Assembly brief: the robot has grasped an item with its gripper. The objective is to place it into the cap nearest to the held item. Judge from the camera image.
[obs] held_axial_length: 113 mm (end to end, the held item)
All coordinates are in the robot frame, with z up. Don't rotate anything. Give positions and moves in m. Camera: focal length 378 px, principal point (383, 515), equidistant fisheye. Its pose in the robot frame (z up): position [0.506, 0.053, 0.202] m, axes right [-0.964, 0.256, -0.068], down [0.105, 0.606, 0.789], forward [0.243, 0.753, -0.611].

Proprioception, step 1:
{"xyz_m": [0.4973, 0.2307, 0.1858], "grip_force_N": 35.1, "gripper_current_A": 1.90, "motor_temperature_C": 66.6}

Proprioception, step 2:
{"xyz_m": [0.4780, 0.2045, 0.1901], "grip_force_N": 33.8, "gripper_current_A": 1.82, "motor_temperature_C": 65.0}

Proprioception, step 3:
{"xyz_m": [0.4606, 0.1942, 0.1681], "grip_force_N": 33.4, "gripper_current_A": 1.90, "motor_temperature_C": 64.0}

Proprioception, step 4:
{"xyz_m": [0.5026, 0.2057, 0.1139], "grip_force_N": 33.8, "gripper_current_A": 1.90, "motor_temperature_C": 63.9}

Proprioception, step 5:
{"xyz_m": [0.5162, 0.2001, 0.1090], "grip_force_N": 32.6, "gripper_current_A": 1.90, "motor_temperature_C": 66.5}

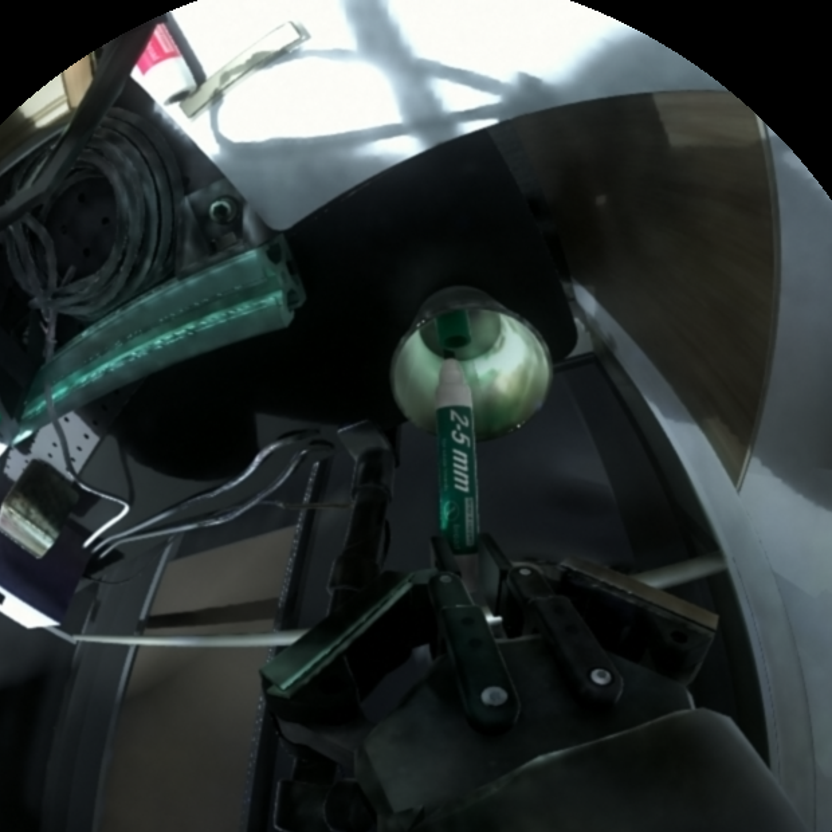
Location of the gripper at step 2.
[0.4780, 0.2045, 0.1901]
